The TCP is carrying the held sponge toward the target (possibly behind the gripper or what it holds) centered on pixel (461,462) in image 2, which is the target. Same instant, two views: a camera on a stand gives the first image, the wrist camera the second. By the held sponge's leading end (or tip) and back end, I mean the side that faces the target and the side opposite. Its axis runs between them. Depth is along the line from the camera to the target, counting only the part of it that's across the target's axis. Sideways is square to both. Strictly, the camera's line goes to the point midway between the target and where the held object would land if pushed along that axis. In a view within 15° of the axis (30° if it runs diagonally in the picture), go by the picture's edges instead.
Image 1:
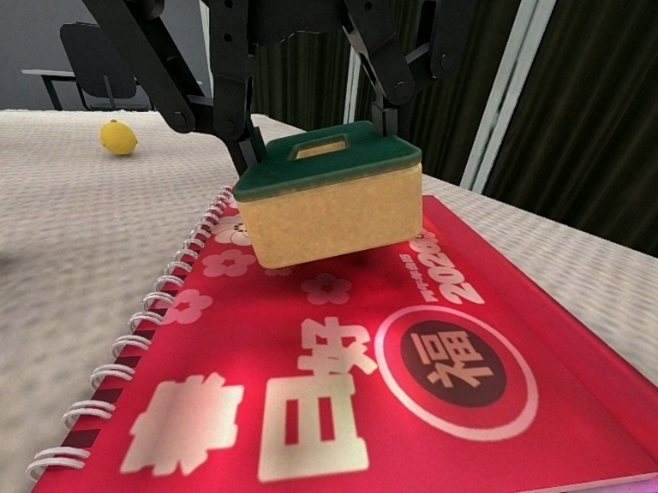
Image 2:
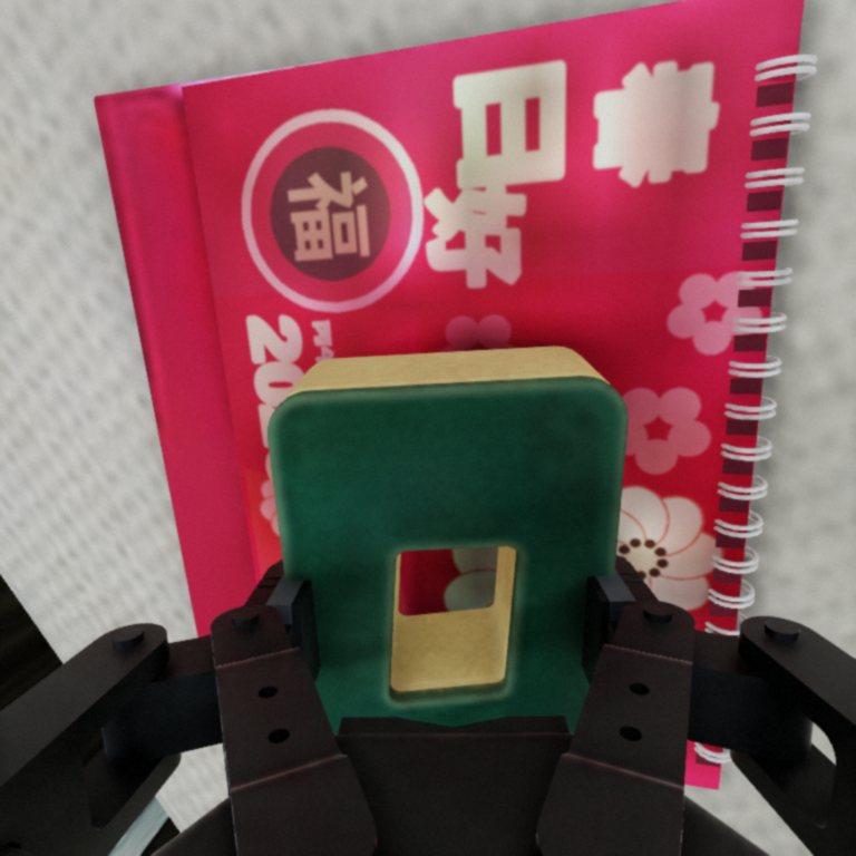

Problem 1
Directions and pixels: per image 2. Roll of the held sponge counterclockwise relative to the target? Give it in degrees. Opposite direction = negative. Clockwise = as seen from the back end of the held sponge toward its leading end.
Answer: -2

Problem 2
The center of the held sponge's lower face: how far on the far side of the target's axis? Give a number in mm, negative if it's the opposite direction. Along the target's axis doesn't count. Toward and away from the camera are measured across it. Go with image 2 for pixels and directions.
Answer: 18

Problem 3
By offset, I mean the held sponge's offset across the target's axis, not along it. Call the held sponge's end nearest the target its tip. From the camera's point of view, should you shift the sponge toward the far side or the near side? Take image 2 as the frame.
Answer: The near side

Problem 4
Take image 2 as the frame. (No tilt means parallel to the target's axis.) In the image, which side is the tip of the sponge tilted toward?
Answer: Left

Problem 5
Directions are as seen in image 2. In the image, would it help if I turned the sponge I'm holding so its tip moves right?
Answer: Yes

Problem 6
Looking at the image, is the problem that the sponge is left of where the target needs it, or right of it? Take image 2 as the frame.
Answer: It's right of it.
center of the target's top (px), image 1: (332, 250)
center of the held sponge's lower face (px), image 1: (331, 203)
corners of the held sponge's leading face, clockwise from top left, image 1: (281, 185), (370, 166), (430, 240), (257, 273)
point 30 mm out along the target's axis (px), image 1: (337, 198)
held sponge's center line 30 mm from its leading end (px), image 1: (321, 149)
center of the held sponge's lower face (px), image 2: (447, 558)
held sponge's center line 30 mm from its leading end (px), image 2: (449, 631)
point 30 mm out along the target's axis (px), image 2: (434, 507)
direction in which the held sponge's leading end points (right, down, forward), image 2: [0.02, -0.33, 0.94]
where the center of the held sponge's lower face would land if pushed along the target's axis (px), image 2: (462, 525)
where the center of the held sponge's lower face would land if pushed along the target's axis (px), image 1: (329, 233)

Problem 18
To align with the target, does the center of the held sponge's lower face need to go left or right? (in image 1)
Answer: right

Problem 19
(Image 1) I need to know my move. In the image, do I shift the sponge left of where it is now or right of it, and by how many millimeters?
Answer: Right of it, 3 mm
